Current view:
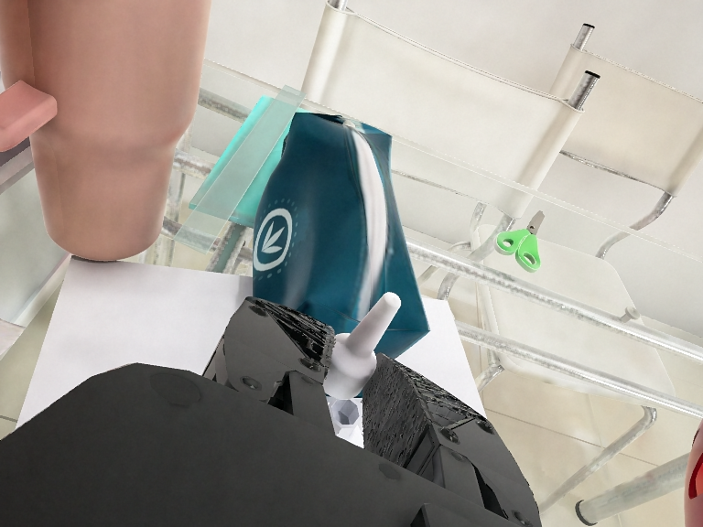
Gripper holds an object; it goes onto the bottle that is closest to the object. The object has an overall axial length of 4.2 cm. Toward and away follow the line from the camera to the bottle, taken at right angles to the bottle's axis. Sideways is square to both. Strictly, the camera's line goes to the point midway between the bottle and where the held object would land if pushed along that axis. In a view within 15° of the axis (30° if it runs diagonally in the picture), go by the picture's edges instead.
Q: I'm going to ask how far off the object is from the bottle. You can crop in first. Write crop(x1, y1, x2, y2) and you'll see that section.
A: crop(200, 260, 400, 460)
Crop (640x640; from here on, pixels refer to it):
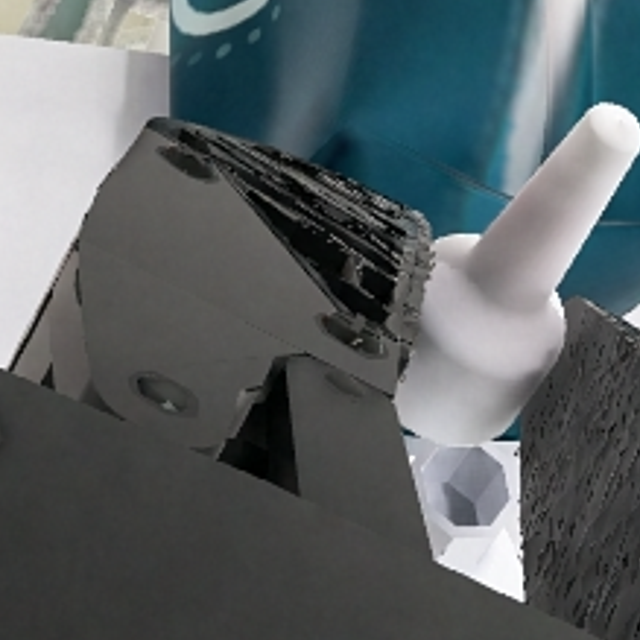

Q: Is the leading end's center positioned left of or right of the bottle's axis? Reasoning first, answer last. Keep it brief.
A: Leading end at (436,376), bottle at (466,484)
Gap along the axis ≈ 23.6 mm
Pushed straight on, it lands at (376,470)
Its miss has a component of 81.2 px left
Scale that way ≈ 8.18 px/mm
Offset = 81.2 / 8.18 = 9.9 mm
Final answer: left

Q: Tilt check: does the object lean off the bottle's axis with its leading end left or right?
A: left

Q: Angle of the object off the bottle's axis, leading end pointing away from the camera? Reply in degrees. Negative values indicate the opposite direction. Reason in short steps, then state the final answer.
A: If it were straight, the object would be seen about 35° from end-on
It's seen about 45° from end-on
Its tail end leans 45 - 35 = 10° away from the camera, so its leading end points towards the camera
Final answer: -10

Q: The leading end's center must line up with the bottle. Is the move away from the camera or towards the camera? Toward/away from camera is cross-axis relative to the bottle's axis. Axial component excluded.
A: away

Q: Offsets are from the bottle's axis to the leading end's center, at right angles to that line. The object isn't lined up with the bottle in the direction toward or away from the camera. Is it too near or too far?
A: Too near
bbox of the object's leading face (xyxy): [356, 305, 513, 452]
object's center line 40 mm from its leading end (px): (608,137)
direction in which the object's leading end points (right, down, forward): [-0.44, 0.71, 0.54]
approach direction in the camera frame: [-0.33, 0.65, 0.68]
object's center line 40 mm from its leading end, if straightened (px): (567,167)
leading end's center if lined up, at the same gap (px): (532,392)
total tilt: 11 deg
